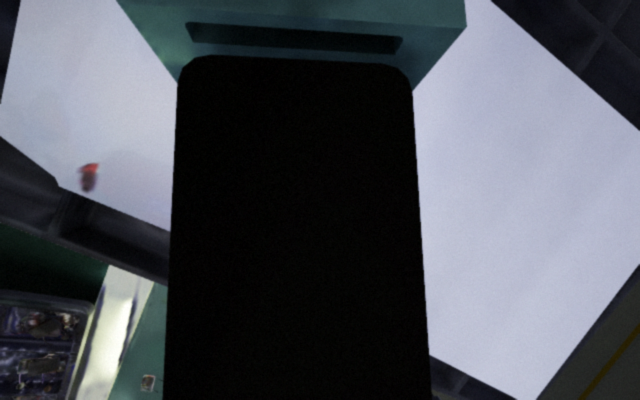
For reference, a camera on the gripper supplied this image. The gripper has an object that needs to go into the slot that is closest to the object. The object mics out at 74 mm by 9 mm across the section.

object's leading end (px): (299, 65)
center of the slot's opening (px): (298, 39)
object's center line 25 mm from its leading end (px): (300, 138)
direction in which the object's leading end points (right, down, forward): [-0.02, -0.99, 0.12]
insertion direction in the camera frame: [-0.01, -0.99, 0.13]
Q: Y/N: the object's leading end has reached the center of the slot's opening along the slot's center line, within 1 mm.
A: no
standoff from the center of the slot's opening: 13.1 mm
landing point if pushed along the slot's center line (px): (299, 29)
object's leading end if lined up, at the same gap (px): (298, 74)
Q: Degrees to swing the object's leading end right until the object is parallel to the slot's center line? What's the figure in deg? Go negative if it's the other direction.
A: +0.3
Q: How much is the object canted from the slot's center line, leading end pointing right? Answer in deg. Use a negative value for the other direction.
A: -0.3
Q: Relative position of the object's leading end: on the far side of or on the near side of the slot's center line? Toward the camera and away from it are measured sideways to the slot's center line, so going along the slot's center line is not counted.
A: near side
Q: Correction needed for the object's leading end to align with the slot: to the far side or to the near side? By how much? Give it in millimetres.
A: 4.9 mm to the far side
